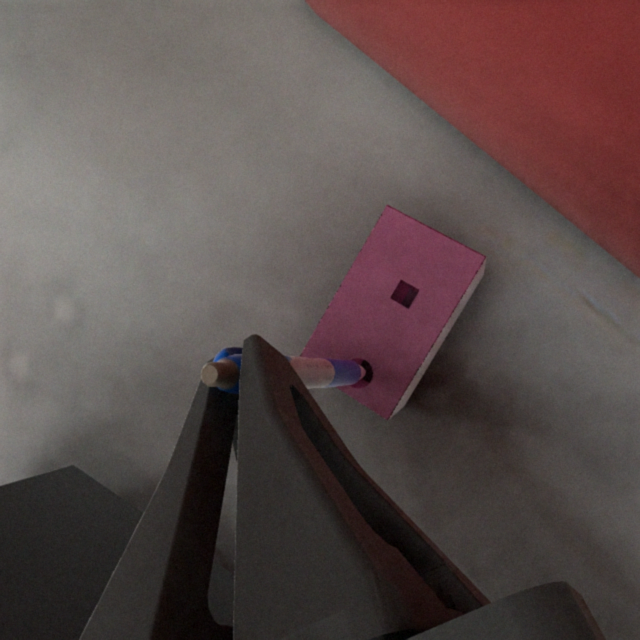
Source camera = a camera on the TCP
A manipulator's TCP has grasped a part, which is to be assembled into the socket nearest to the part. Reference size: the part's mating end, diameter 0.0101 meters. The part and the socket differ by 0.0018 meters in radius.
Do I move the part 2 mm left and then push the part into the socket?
No. Swing the part's tail end 3° down in the image, pivoting on its leading end. Then make that move, and slide it straight in.

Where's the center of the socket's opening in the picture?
x=357, y=373

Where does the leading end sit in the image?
x=361, y=372

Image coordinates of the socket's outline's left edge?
x=342, y=373

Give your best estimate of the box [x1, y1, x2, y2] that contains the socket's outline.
[343, 358, 372, 388]

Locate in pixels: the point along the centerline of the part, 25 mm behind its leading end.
x=346, y=372

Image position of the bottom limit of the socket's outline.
x=357, y=388

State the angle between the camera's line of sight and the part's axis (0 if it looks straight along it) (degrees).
13

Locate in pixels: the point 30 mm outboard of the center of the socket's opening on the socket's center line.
x=342, y=376

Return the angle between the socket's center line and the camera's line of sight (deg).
12

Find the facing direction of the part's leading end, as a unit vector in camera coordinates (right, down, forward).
[0.30, 0.09, 0.95]

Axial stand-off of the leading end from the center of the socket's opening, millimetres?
Hard to tell when looking along the axis: about 0 to 23 mm. A look from the side would help.

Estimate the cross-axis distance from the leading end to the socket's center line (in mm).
2
